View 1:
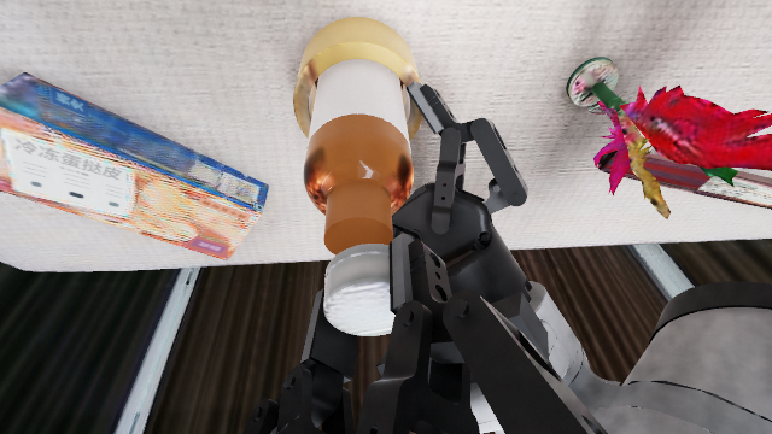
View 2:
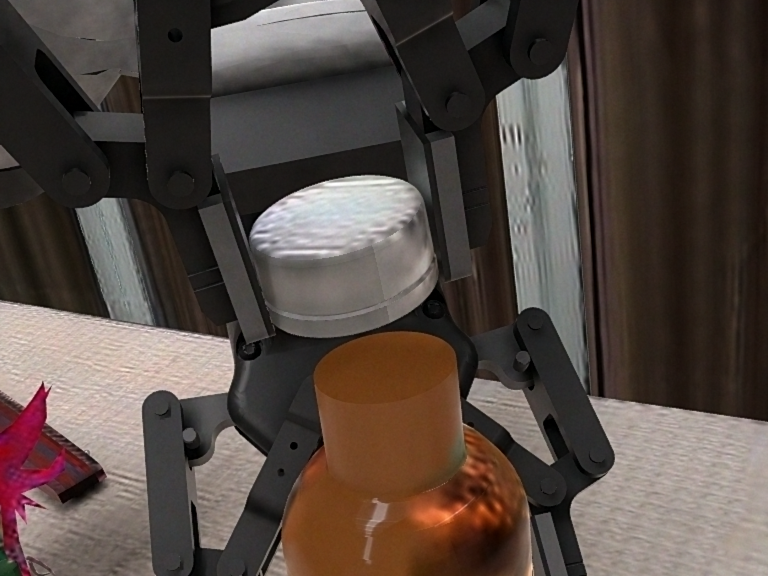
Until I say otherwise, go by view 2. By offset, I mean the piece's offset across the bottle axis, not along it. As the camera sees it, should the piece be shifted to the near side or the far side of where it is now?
the near side

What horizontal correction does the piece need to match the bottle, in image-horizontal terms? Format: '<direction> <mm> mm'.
right 4.5 mm

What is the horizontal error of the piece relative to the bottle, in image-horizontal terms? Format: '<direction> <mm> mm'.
left 4.5 mm

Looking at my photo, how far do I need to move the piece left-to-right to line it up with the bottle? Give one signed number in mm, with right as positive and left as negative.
+4.5 mm

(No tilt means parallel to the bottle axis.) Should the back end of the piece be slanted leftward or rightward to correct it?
It should be slanted rightward.

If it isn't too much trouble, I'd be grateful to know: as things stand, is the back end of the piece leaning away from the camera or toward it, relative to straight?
Toward

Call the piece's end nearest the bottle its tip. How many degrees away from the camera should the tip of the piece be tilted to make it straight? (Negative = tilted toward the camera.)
-6°

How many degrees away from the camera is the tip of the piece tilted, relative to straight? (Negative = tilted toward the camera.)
6°
